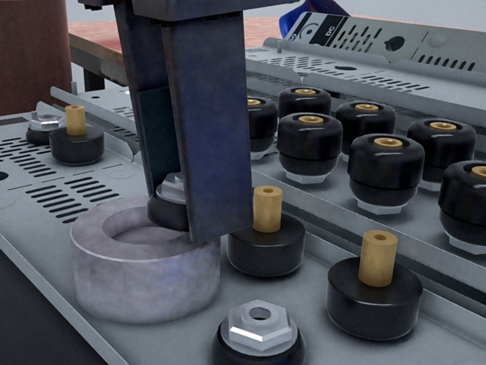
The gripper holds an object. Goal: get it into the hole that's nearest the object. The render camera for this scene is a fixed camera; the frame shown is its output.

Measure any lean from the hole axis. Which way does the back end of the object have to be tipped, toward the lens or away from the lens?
Toward the lens

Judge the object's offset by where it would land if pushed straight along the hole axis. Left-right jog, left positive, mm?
14.9 mm

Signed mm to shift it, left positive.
14.9 mm

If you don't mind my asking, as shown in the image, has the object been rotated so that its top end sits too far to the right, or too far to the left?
Its top end sits 5° too far to the right.

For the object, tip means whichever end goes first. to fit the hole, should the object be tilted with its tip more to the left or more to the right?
right

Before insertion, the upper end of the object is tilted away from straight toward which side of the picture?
Right

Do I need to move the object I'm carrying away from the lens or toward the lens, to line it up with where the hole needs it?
I need to move it away from the lens.

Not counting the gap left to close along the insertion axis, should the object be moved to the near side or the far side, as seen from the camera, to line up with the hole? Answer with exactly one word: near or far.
far

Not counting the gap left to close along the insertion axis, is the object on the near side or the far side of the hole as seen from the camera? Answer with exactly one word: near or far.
near
